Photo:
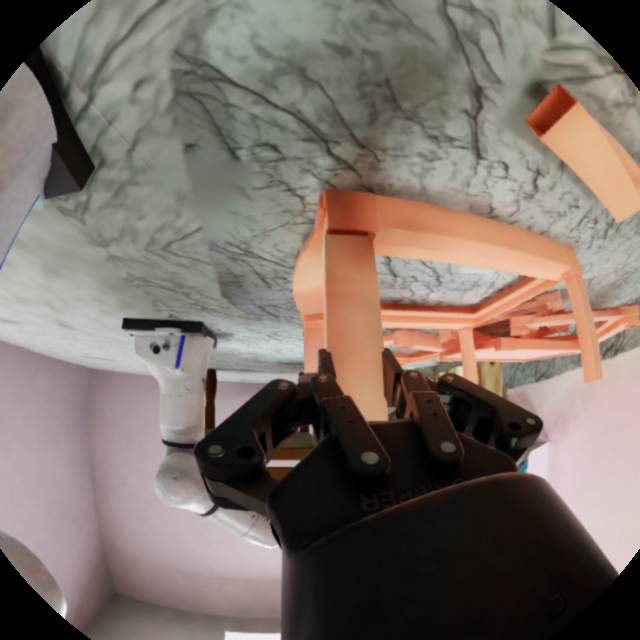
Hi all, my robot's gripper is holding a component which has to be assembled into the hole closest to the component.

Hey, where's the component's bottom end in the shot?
x=346, y=242
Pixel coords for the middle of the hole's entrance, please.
x=351, y=238
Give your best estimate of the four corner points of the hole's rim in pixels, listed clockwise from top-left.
x=329, y=228, x=378, y=233, x=370, y=247, x=325, y=243
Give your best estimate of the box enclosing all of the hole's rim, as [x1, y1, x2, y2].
[325, 228, 378, 247]
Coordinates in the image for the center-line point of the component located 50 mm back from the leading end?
x=351, y=304
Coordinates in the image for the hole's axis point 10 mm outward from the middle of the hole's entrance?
x=352, y=249
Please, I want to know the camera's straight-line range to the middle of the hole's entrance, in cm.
21.1 cm
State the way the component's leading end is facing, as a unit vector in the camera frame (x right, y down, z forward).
[-0.01, -0.95, 0.32]
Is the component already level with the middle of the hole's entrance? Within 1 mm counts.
No
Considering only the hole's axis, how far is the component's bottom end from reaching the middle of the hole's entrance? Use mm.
5.1 mm
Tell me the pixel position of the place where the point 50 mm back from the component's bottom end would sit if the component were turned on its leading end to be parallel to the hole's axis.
x=350, y=305
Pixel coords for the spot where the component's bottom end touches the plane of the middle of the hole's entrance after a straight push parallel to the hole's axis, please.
x=346, y=237
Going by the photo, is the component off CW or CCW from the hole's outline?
It's off 4° CCW.
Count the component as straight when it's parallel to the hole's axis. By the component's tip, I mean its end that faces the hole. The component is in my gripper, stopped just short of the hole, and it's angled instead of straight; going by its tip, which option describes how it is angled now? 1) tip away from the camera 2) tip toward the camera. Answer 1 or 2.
1
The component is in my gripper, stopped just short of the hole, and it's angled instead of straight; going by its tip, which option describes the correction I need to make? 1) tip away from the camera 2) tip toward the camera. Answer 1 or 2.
2
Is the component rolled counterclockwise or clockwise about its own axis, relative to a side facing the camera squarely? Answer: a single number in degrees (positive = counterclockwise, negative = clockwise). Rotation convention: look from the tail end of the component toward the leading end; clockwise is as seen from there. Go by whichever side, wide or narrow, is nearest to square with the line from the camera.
-10
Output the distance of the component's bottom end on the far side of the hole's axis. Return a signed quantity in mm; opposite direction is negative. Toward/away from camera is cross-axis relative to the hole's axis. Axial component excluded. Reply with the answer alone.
-1.7
